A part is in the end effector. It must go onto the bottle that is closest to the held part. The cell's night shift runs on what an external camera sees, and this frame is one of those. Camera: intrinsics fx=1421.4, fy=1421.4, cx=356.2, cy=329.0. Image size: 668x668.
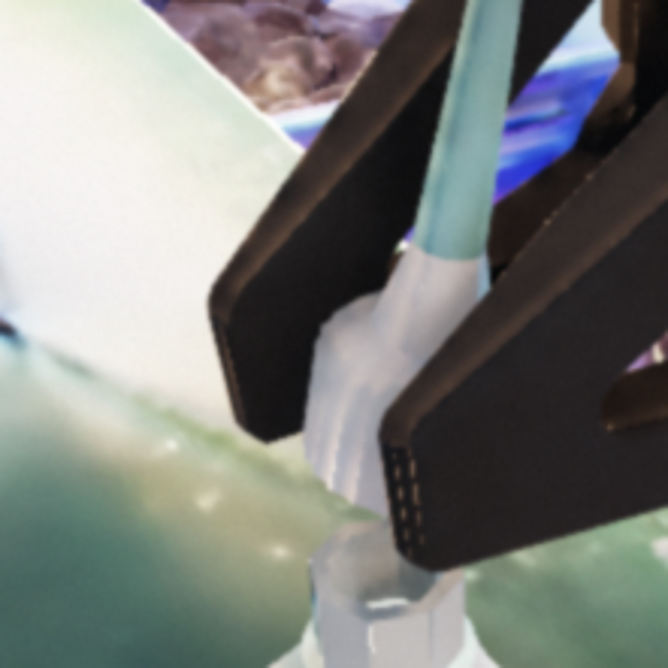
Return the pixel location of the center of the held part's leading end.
[408, 457]

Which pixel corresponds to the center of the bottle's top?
[385, 566]

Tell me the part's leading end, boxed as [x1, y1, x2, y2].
[301, 396, 514, 526]

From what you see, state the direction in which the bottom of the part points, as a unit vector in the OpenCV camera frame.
[-0.13, 0.85, 0.51]

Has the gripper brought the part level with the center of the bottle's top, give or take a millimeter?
no

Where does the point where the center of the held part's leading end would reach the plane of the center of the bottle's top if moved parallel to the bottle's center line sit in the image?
[411, 554]

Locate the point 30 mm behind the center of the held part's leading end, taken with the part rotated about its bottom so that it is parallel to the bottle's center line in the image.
[397, 87]

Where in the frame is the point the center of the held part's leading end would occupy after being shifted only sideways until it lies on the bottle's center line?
[382, 469]

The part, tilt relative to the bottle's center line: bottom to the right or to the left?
left

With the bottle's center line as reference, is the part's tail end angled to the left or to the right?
right

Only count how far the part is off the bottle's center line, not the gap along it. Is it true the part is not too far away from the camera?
No

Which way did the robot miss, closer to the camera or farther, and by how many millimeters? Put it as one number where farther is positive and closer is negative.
+1.4 mm
